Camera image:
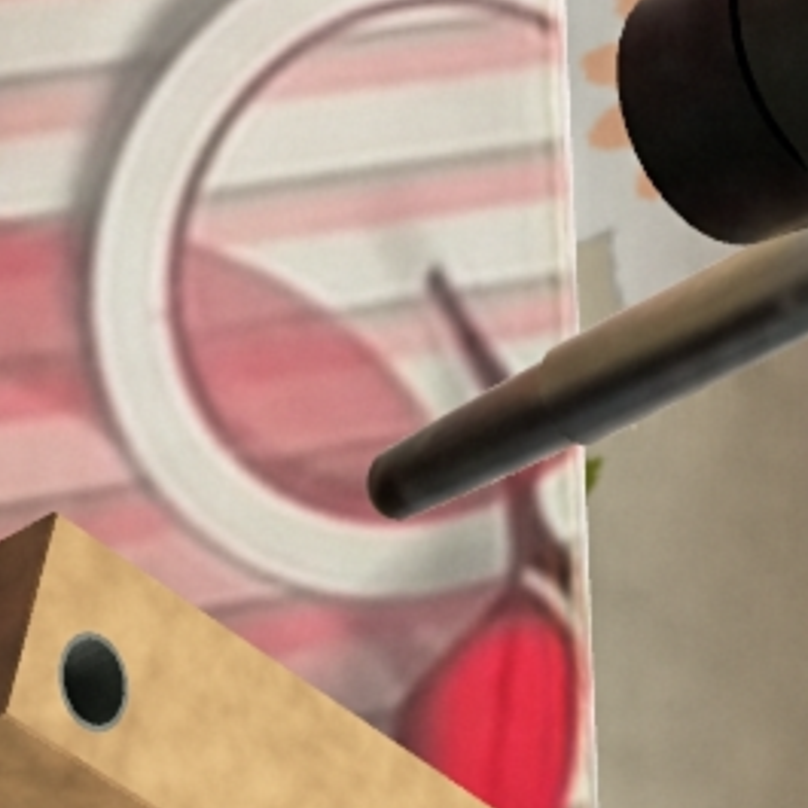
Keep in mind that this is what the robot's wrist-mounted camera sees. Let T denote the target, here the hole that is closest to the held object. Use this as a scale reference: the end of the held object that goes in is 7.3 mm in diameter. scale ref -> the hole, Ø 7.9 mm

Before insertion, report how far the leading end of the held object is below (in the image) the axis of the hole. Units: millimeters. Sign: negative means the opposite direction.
-3.3
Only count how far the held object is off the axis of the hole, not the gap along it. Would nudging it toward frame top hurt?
Yes
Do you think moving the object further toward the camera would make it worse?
No
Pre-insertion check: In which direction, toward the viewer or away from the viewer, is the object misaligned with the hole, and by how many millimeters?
Away from the viewer, 6.6 mm
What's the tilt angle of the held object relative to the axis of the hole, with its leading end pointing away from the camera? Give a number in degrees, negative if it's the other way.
7
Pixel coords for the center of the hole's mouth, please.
[93, 681]
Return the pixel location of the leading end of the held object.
[385, 489]
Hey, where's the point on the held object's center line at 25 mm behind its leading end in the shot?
[568, 397]
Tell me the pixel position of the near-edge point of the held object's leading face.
[362, 501]
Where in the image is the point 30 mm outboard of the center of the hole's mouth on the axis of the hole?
[320, 564]
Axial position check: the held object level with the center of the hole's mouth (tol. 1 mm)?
no
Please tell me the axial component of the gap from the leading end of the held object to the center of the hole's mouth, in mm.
34.9
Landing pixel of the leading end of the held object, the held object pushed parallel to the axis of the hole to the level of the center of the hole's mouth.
[126, 625]
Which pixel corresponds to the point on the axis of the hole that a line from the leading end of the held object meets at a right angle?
[358, 544]
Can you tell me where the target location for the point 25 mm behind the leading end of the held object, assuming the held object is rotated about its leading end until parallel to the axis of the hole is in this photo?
[583, 386]
